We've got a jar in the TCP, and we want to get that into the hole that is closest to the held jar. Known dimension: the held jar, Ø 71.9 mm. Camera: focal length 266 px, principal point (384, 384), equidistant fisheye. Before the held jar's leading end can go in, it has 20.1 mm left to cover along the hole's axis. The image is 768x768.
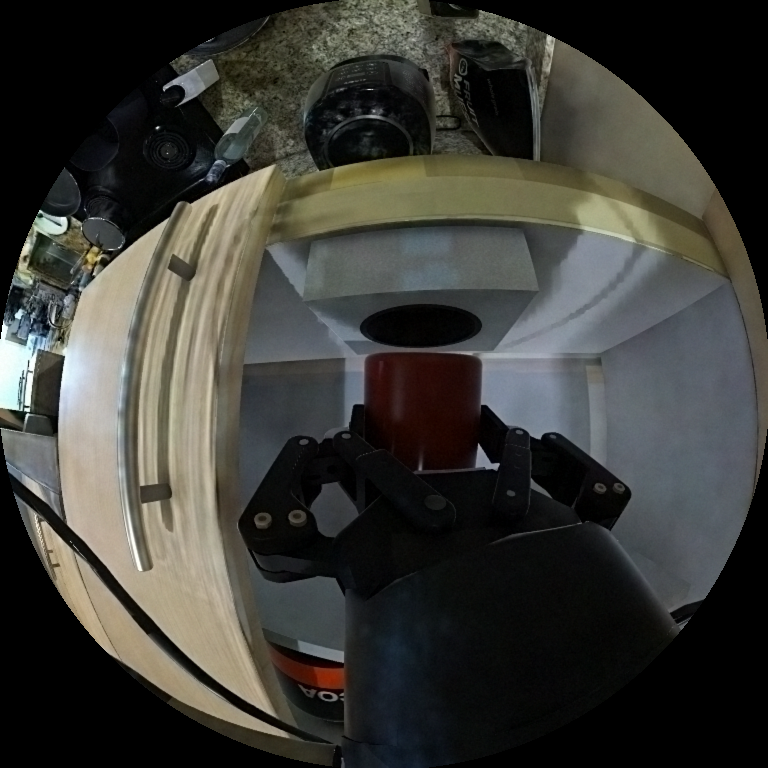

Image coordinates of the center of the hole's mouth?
(421, 330)
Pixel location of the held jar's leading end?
(423, 355)
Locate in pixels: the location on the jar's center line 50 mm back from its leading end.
(420, 435)
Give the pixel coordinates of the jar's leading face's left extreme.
(368, 354)
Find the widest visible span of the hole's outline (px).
109 px
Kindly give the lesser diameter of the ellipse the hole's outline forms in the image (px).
39 px
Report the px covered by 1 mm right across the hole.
1.5
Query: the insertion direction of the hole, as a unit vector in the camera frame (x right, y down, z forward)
[0.00, -0.99, 0.16]
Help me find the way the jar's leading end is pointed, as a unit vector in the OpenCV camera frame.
[0.02, -1.00, -0.06]
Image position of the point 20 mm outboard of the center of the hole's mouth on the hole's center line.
(422, 359)
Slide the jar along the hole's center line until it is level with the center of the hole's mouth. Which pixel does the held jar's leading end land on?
(422, 324)
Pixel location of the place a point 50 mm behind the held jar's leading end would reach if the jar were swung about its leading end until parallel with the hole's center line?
(424, 438)
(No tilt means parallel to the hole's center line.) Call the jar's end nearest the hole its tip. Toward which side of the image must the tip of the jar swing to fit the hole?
Left
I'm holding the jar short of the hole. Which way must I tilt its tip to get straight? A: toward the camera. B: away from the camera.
B
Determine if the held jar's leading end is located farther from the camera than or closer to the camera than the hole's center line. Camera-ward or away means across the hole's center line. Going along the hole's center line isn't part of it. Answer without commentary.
Closer
